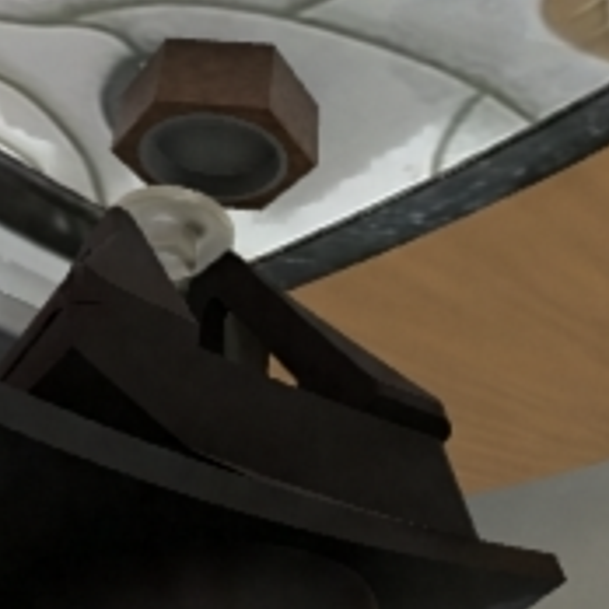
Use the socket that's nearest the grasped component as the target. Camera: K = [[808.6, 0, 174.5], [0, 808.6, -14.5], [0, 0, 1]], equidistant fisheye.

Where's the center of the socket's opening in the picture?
(212, 160)
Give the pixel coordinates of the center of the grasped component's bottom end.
(171, 226)
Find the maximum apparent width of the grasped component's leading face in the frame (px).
127
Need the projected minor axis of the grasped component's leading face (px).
80
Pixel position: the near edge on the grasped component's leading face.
(177, 183)
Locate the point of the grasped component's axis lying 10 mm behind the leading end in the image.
(165, 258)
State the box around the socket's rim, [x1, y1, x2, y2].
[146, 119, 279, 197]
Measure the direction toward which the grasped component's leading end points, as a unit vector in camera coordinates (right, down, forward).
[0.14, -0.54, 0.83]
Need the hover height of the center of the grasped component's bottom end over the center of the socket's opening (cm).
1.18
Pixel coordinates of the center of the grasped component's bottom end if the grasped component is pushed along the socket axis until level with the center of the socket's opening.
(178, 185)
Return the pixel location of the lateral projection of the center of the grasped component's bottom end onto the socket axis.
(207, 203)
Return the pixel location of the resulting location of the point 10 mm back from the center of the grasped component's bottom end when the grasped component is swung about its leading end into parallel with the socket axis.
(166, 262)
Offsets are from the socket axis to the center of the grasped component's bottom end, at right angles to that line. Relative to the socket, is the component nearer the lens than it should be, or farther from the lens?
Farther
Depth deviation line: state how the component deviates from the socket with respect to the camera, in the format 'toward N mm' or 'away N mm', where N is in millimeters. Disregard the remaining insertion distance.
away 12.3 mm
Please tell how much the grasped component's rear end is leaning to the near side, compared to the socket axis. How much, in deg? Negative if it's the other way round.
9
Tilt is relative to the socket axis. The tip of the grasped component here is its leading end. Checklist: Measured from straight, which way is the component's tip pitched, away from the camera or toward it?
The tip is pitched 9° away from the camera.
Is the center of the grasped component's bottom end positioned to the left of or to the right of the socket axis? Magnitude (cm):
0.73 cm left
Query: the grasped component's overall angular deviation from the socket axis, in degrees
9
